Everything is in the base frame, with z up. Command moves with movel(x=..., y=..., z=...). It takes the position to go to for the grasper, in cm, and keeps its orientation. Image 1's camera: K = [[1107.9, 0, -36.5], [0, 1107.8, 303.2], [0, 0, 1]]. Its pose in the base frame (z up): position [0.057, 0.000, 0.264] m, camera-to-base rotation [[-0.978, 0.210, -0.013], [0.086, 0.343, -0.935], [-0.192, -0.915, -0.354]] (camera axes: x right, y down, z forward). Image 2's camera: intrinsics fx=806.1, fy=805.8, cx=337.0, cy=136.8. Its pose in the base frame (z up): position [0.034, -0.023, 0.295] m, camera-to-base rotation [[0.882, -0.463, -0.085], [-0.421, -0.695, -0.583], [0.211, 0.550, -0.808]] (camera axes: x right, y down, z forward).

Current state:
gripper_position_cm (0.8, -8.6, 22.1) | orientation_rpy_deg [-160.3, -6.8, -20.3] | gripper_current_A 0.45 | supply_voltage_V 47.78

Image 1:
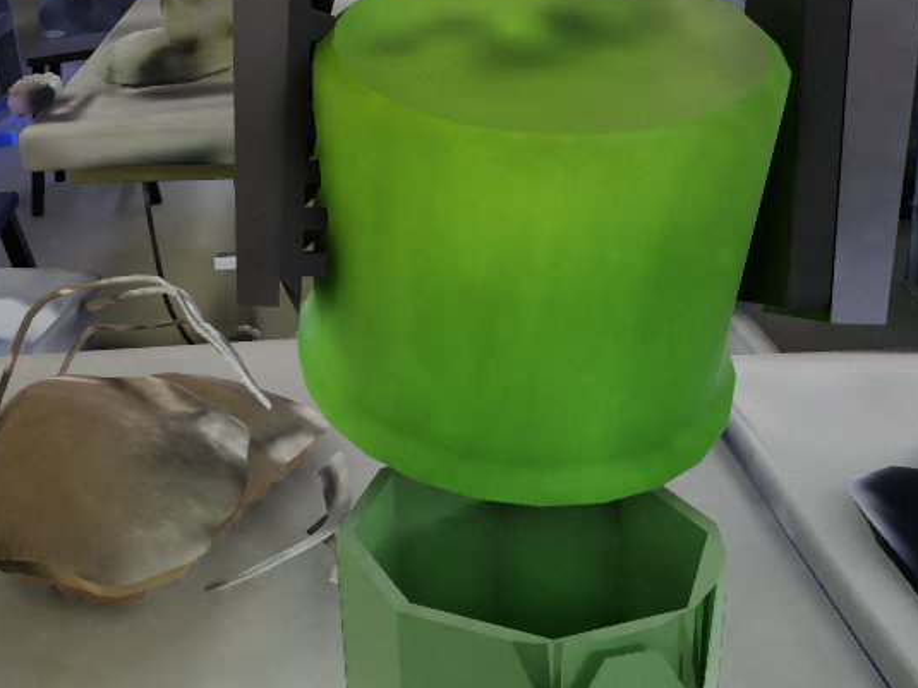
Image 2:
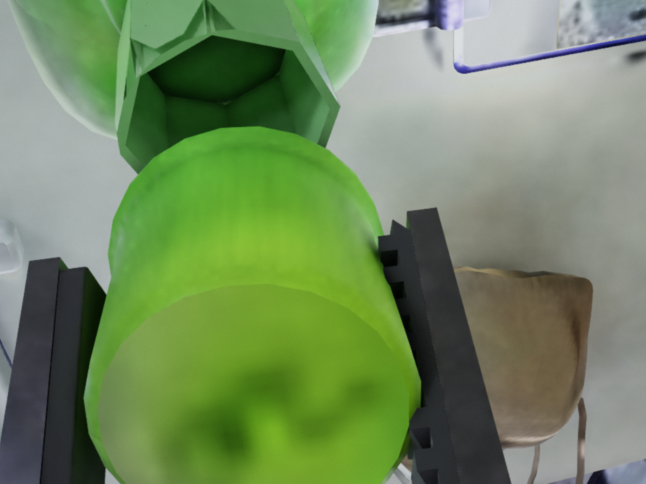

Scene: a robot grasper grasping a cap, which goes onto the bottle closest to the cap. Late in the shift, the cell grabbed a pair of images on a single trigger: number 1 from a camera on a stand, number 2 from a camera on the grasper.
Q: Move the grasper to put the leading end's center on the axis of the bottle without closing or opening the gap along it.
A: movel(x=1.4, y=-7.2, z=22.1)
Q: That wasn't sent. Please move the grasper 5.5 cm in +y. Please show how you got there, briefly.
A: Now at (0.8, -8.6, 22.1)
Move by (0.0, 5.5, 0.0)
x: 0.8 + 0.0 = 0.8
y: -8.6 + 5.5 = -3.1
z: 22.1 + 0.0 = 22.1
Answer: movel(x=0.8, y=-3.1, z=22.1)
